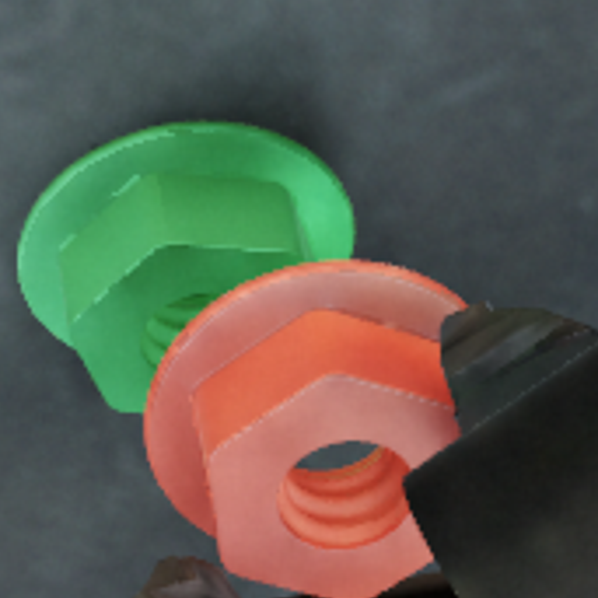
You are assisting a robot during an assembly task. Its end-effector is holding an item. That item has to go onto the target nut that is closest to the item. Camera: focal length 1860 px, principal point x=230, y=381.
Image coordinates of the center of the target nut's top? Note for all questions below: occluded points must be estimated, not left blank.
x=203, y=339
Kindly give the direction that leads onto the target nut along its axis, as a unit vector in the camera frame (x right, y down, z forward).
[-0.15, -0.75, 0.65]
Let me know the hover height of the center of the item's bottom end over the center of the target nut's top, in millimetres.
10.7 mm
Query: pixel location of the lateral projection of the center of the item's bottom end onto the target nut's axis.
x=219, y=422
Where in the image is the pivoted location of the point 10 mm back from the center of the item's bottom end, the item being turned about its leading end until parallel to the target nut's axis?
x=345, y=494
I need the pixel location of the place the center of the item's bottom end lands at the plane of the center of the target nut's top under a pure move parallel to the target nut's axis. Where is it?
x=306, y=328
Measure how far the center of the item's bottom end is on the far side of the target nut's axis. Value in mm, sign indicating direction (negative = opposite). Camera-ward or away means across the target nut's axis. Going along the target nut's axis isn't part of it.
1.7
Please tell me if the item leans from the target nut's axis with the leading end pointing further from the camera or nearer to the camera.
Further
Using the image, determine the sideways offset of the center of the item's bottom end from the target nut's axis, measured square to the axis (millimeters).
10.1 mm
